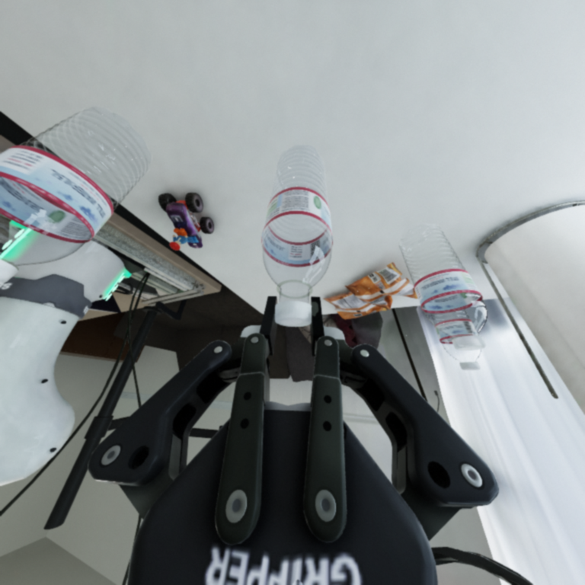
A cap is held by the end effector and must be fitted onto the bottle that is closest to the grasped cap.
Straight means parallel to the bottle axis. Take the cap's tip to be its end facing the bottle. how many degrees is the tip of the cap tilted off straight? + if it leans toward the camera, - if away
+5°
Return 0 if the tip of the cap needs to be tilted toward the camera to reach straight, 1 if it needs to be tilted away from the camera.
1
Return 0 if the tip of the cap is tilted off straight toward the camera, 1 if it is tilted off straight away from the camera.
0
